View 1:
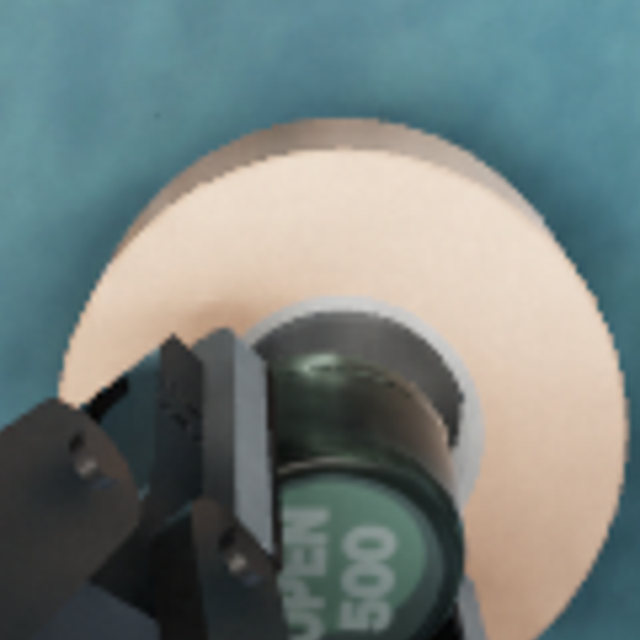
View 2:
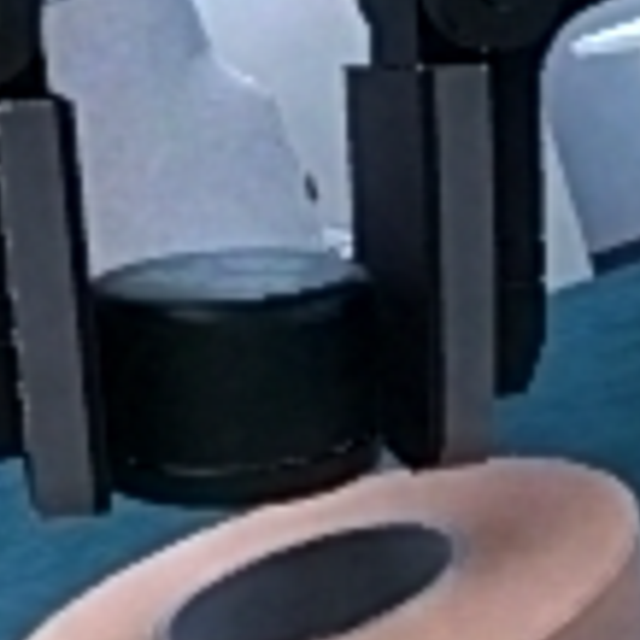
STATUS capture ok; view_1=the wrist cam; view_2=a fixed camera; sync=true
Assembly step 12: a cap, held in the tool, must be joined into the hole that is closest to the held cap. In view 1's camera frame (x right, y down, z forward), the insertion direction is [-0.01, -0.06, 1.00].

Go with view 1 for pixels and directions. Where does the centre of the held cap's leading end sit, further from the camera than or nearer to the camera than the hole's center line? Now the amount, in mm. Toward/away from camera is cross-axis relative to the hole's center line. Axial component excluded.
nearer, 1.9 mm
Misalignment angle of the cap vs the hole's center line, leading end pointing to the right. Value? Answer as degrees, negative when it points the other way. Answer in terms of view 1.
-2.2
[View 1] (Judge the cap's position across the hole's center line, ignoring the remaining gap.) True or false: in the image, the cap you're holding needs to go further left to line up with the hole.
False
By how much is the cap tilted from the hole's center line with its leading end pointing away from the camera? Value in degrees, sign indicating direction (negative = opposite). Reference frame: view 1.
-15.7
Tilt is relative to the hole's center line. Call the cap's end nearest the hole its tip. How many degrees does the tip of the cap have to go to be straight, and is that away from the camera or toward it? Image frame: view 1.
15.7°, away from the camera
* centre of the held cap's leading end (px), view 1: (319, 466)
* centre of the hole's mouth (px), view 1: (341, 436)
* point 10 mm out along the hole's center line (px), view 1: (343, 464)
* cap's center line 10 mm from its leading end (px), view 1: (323, 521)
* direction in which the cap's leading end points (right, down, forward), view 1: [-0.06, -0.33, 0.94]
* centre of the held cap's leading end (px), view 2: (236, 457)
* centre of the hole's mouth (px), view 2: (309, 586)
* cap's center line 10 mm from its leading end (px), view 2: (231, 361)
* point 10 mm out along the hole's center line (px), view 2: (281, 499)
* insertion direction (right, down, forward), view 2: [0.34, 0.94, 0.10]
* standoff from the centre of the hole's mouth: 16.0 mm
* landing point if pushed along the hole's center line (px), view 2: (283, 600)
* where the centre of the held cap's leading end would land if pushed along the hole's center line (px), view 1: (318, 422)
